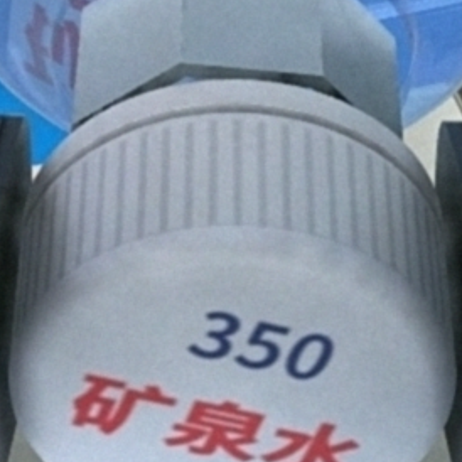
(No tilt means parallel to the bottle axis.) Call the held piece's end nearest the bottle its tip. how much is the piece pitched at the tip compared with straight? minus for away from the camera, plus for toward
-3°
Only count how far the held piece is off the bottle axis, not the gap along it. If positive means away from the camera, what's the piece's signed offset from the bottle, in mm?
+3 mm
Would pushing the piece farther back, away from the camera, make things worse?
Yes
